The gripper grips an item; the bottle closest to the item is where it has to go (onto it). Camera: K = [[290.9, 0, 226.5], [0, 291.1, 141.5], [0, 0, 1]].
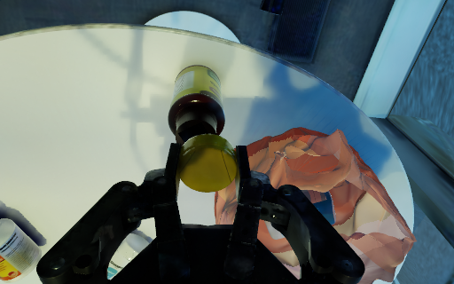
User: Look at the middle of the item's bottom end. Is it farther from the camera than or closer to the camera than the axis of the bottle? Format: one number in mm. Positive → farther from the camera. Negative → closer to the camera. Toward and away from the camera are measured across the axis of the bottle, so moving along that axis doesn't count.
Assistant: -1.7
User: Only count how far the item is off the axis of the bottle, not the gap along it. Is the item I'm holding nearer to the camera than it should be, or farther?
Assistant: It's nearer than it should be.
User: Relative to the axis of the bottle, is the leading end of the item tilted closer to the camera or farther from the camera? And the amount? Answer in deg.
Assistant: Closer, 1°
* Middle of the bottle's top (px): [196, 137]
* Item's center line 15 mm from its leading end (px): [207, 170]
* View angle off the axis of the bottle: 33°
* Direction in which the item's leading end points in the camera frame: [-0.06, -0.57, 0.82]
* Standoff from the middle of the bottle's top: 28.2 mm
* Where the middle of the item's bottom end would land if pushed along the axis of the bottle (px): [207, 135]
